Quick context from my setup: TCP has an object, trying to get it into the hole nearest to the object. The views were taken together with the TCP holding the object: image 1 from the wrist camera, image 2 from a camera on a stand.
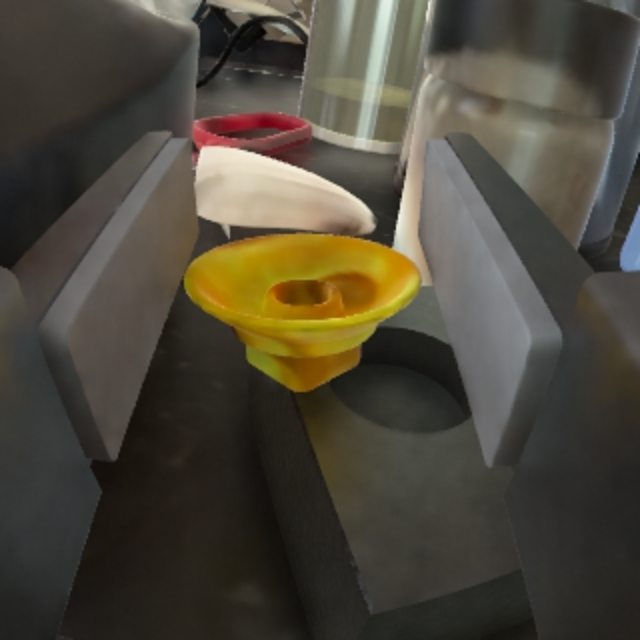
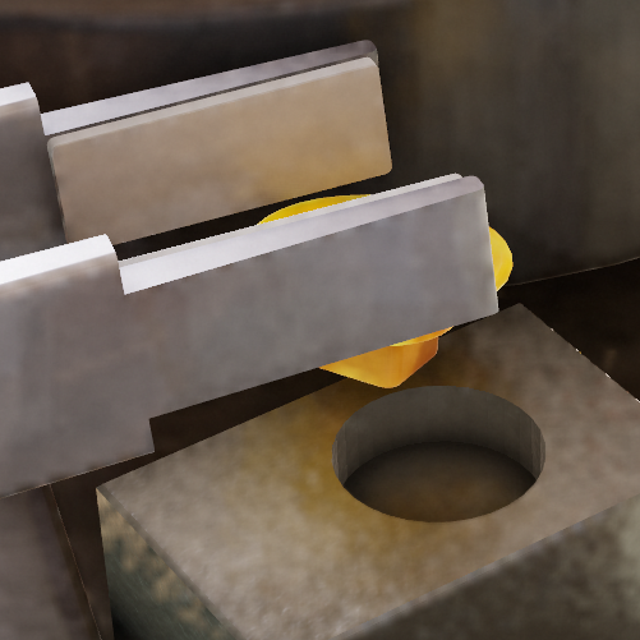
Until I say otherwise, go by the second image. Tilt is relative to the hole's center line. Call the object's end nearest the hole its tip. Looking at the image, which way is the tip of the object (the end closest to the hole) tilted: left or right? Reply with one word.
left
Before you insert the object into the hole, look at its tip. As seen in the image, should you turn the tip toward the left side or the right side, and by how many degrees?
The right side, 6 degrees
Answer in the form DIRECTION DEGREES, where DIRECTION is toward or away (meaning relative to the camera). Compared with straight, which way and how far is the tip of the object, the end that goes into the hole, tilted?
toward 10
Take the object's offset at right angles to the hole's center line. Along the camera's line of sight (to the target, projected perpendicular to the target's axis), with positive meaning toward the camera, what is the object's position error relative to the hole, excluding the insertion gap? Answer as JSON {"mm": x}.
{"mm": -17}
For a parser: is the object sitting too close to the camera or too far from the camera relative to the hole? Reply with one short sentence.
It is too far from the camera.
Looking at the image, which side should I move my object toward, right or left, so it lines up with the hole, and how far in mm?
Right, 9 mm
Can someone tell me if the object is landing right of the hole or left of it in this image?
It's landing left of it.
